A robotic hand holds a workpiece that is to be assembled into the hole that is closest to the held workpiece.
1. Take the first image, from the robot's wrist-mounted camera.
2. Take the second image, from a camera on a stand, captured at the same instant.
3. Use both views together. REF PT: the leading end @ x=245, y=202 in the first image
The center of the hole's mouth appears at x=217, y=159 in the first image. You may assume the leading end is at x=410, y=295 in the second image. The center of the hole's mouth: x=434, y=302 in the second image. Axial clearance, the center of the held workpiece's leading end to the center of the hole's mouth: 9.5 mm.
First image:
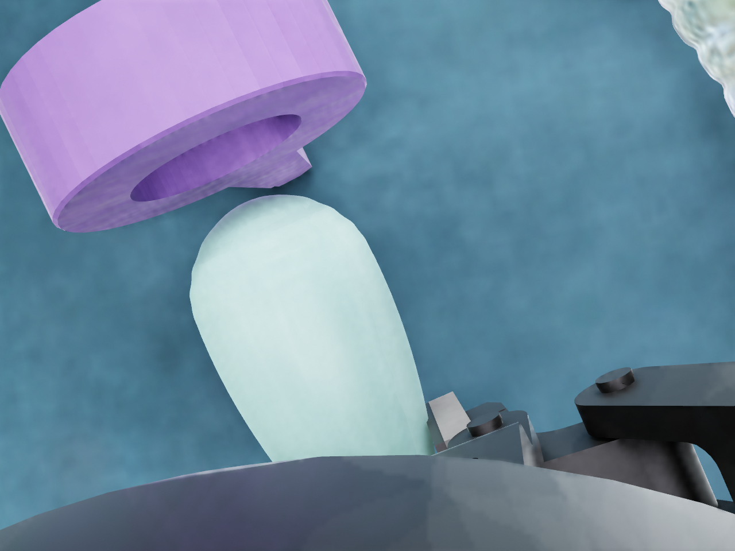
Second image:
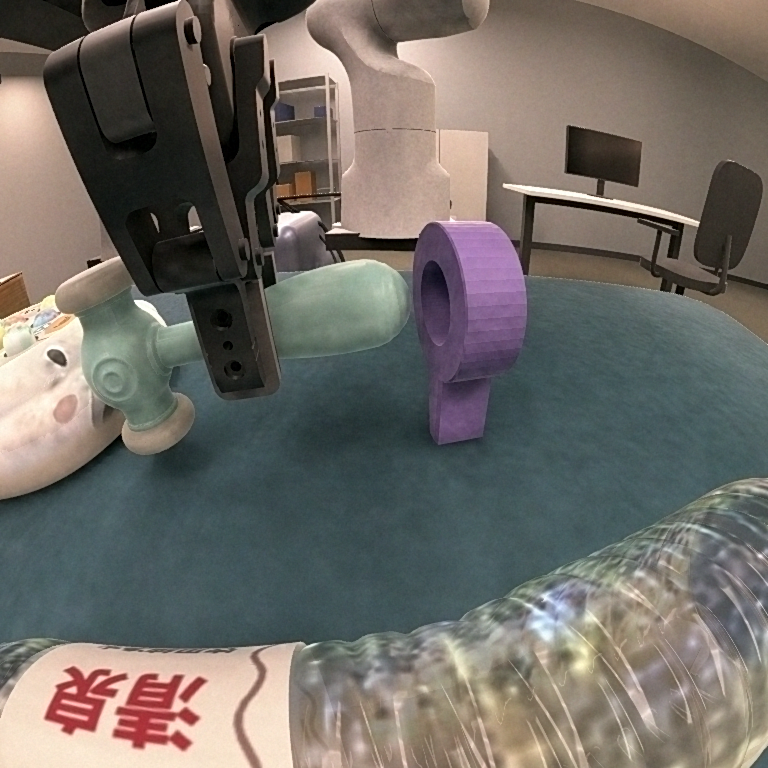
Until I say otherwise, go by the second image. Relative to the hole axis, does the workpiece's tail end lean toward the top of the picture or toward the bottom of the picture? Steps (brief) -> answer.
Leading end at x=410, y=295
50 mm back along its center line: x=267, y=323
If it were straight, that would be at x=264, y=311
The difference has a component of 12.2 px toward the bottom of the picture
At about 2.95 px/mm, that's 12.2 / 2.95 = 4.1 mm
Its tail end leans asin(4.1 / 50) = 5° that way, so its leading end points toward the top of the picture
So: down

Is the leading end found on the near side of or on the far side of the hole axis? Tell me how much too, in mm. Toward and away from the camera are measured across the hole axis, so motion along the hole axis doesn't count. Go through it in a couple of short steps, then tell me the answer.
The second image: leading end at x=410, y=295, hole at x=434, y=302
The first image: leading end at x=245, y=202, hole at x=217, y=159
Let g be the gap along the axis, d the offset away from the second image's camera, and s the offset downward in the second image
s ≈ -3.3 mm
In the second image it looks 8.1 mm out along the axis: 0.95 g + 0.31 d = 8.1
In the first image it looks 1.0 mm across the axis (right is positive): -0.88 d + 0.48 s = 1.0
Solving: g = 9.5 mm, d = -2.9 mm
So: near side, 2.9 mm

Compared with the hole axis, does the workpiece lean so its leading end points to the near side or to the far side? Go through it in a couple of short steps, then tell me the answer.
If it were straight, the workpiece would be seen about 75° from end-on
It's seen about 79° from end-on
Its tail end leans 79 - 75 = 4° to the far side, so its leading end points to the near side
So: near side
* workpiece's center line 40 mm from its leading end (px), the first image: x=344, y=413
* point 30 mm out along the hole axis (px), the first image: x=293, y=314
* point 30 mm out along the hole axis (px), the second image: x=351, y=310
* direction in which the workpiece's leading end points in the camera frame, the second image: [0.98, -0.20, 0.08]
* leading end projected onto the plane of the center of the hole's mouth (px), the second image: x=435, y=293
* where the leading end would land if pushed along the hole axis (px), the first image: x=220, y=152

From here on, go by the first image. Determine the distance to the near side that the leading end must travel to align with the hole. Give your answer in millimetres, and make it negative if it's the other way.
-4.3

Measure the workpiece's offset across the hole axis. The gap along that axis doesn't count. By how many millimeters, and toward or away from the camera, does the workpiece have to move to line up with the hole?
4.3 mm away from the camera.
